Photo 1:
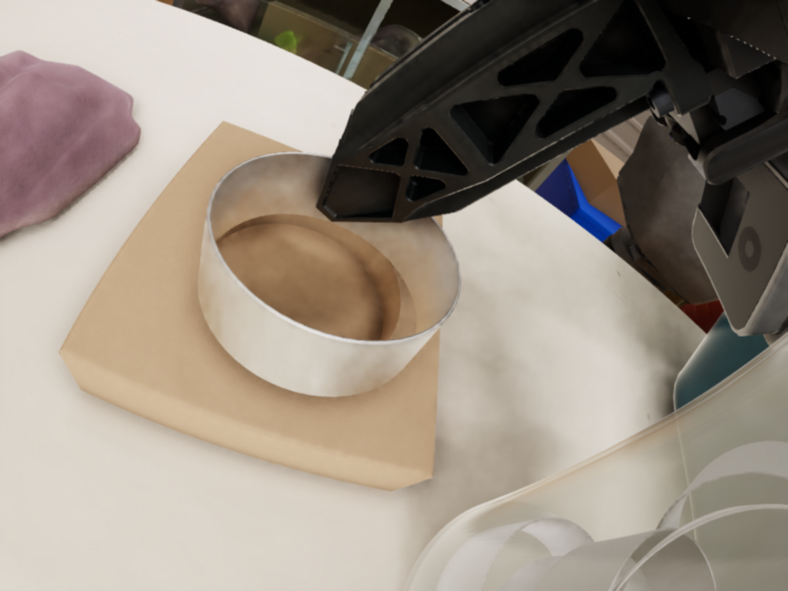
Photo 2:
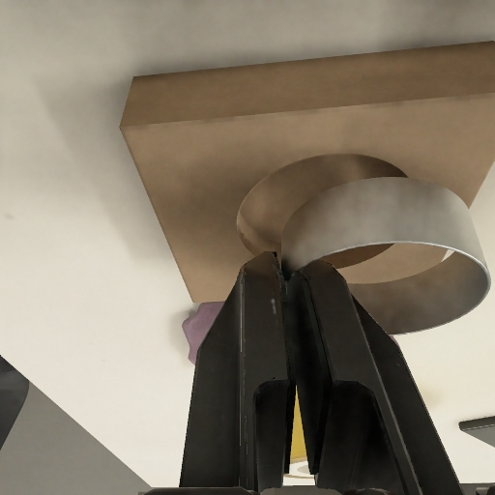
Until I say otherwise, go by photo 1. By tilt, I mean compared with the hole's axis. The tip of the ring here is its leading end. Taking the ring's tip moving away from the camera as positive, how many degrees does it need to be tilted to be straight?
5°
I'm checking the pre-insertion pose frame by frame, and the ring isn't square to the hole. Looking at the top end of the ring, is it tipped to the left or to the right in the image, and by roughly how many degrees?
To the left, about 2°
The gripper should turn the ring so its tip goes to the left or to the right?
So the tip goes to the left.
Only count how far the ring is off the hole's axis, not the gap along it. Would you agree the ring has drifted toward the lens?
Yes
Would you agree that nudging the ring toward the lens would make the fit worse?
Yes
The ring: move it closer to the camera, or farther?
Farther
